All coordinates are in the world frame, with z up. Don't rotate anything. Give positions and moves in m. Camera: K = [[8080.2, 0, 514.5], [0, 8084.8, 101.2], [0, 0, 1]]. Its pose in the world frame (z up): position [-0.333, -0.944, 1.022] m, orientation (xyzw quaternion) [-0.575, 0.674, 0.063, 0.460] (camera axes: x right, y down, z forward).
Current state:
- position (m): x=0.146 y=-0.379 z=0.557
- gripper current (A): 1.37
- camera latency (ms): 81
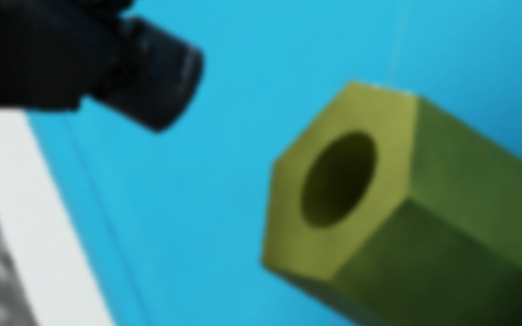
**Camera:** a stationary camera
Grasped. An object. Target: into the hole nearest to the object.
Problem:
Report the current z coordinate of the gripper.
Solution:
0.557 m
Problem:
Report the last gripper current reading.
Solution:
1.37 A
